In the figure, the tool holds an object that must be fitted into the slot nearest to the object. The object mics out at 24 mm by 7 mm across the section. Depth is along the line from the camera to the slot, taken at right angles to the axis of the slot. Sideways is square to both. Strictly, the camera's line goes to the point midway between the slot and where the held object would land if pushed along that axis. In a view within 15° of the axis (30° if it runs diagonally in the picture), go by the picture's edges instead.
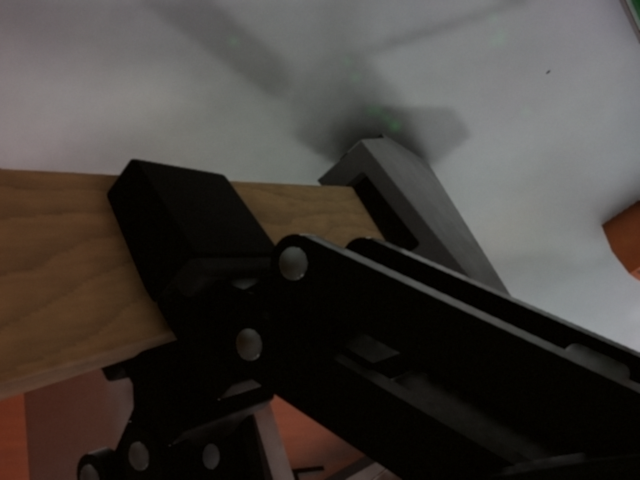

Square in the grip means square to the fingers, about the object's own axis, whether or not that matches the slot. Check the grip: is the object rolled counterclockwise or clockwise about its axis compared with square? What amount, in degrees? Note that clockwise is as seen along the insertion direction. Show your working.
Across its leading end, its midline runs from (341, 193) to (389, 270)
Square in the fingers, that would run from (336, 198) to (395, 265)
So it's rolled about 10° clockwise
=> Clockwise, 10°
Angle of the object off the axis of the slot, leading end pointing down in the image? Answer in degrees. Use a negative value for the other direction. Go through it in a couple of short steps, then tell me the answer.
Leading end at (365, 231)
50 mm back along its center line: (259, 244)
If it were straight, that would be at (270, 277)
The difference has a component of 34.7 px up in the image
At about 5.48 px/mm, that's 34.7 / 5.48 = 6.3 mm
Its tail end leans asin(6.3 / 50) = 7° that way, so its leading end points down in the image
=> 7
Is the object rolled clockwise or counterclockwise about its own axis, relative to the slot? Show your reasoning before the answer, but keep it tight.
Across its leading end, its midline runs from (341, 193) to (389, 270)
Matched to the slot, that would run from (339, 195) to (391, 268)
So it's rolled about 4° clockwise
=> Clockwise
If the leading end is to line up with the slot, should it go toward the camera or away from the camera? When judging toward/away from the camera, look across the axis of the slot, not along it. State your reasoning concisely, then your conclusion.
Leading end at (365, 231), slot at (379, 216)
Gap along the axis ≈ 12.1 mm
Pushed straight in, it lands at (380, 224)
Its miss has a component of 2.8 px away from the camera
Scale that way ≈ 3.37 px/mm
Offset = 2.8 / 3.37 = 0.8 mm
=> Toward
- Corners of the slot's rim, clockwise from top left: (340, 190), (362, 170), (420, 244), (396, 262)
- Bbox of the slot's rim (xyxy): [340, 170, 420, 262]
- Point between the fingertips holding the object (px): (129, 207)
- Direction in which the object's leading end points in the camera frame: [0.46, -0.06, 0.89]
